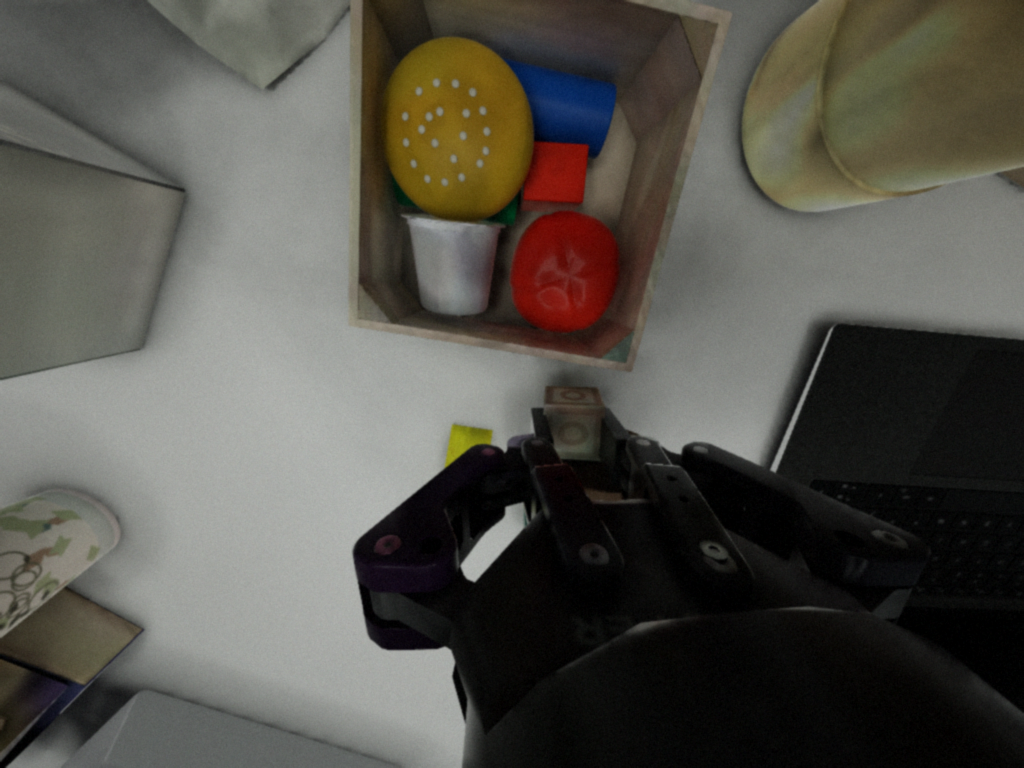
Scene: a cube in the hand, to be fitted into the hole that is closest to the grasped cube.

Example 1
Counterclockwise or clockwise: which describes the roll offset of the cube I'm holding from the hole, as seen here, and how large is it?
Clockwise, 7°.
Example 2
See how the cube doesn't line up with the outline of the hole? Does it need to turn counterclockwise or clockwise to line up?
counterclockwise
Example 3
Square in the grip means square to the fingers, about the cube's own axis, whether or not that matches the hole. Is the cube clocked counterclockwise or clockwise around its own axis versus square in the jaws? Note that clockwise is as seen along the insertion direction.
clockwise
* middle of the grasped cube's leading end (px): (570,445)
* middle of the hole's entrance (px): (597,450)
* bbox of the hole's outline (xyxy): [565, 437, 635, 466]
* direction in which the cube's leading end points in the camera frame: [0.01, 0.95, 0.32]
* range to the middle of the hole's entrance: 18.4 cm
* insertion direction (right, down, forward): [0.00, 0.95, 0.32]
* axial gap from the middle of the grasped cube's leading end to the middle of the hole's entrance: 0.002 m
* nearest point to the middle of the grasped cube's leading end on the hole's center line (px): (597,446)
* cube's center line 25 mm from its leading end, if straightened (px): (572,402)
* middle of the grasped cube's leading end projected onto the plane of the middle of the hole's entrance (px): (569,449)
